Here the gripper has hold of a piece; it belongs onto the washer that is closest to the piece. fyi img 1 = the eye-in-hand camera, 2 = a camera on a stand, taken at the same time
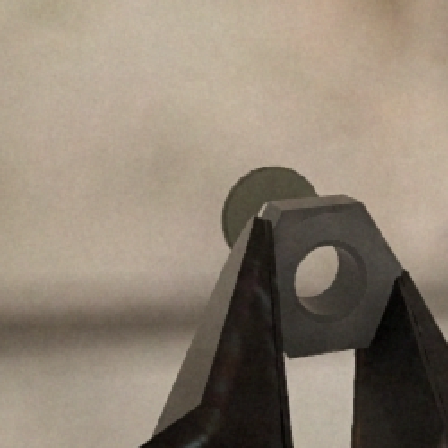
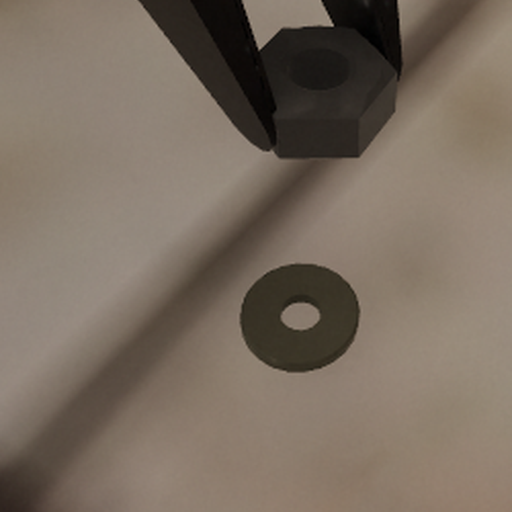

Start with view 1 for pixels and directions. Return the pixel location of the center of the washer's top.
(275, 218)
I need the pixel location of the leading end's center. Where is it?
(307, 264)
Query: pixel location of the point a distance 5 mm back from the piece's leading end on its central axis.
(320, 274)
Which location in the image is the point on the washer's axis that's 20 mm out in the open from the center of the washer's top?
(320, 229)
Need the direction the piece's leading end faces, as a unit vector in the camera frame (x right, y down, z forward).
[-0.30, 0.05, 0.95]
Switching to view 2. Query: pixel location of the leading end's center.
(320, 116)
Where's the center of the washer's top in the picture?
(300, 311)
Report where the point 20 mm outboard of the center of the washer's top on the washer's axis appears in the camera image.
(302, 230)
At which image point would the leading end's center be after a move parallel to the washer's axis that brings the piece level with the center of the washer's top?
(314, 267)
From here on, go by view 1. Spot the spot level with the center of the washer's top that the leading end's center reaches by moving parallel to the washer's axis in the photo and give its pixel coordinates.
(232, 237)
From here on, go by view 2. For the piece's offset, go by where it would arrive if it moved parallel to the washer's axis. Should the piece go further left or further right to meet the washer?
left
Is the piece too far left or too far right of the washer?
right
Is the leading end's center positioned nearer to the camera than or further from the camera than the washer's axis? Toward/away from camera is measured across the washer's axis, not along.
further
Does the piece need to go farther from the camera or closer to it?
Closer to the camera, by 7 mm.
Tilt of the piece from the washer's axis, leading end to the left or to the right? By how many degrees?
right, 2.6°
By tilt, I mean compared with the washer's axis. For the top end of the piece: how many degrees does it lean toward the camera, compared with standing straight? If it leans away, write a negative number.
-5.6°
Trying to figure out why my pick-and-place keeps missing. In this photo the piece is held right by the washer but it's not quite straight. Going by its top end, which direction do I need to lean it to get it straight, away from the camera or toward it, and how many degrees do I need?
Toward the camera, 5.6°
